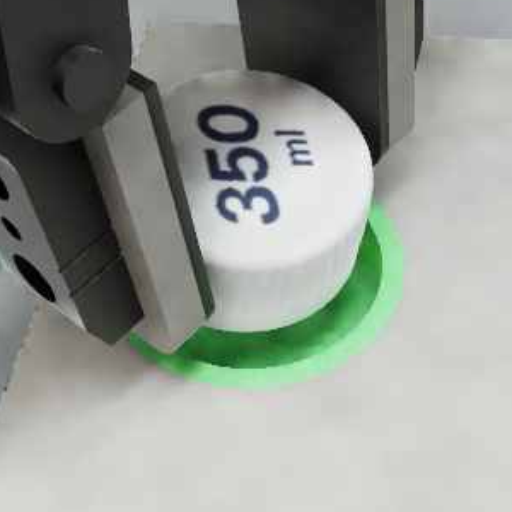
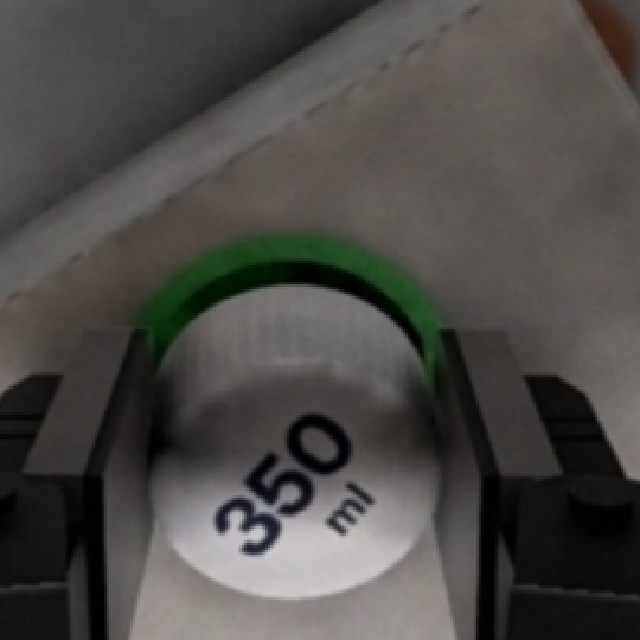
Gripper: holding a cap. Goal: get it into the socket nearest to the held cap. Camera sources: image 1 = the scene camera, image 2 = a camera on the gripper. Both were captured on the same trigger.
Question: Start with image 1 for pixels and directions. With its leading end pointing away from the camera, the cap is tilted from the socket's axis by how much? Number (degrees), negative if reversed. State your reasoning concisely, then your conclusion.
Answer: Leading end at (241, 231)
10 mm back along its center line: (245, 182)
If it were straight, that would be at (234, 175)
The difference has a component of 8.0 px closer to the camera
At about 5.97 px/mm, that's 8.0 / 5.97 = 1.3 mm
Its tail end leans asin(1.3 / 10) = 7° that way, so its leading end points farther from the camera
Answer: 7
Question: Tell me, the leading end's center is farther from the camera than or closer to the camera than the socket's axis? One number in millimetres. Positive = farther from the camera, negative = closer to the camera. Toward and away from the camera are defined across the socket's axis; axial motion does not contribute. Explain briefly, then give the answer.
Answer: Image 1: leading end at (241, 231), socket at (255, 264)
Image 2: leading end at (290, 402), socket at (287, 400)
Let g be the gap along the axis, d the offset away from image 1's camera, and s the offset to the right in image 1
s ≈ -1.3 mm
In image 1 it looks 4.4 mm out along the axis: 0.65 g + 0.76 d + 0.01 s = 4.4
In image 2 it looks 0.3 mm out along the axis: 0.41 g - 0.62 d + 0.67 s = 0.3
Solving: g = 5.1 mm, d = 1.5 mm
Answer: 1.5
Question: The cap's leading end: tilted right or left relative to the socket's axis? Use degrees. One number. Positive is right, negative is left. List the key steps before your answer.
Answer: Leading end at (241, 231)
10 mm back along its center line: (245, 182)
If it were straight, that would be at (234, 175)
The difference has a component of 10.6 px right
At about 8.41 px/mm, that's 10.6 / 8.41 = 1.3 mm
Its tail end leans asin(1.3 / 10) = 7° that way, so its leading end points left
Answer: -7
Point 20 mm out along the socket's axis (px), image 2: (296, 485)
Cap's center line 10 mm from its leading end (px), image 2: (294, 460)
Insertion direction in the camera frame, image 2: [-0.04, -0.24, 0.97]
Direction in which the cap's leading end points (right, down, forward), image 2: [-0.04, -0.41, 0.91]
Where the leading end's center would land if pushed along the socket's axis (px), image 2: (288, 383)
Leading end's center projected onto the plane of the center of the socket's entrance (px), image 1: (244, 257)
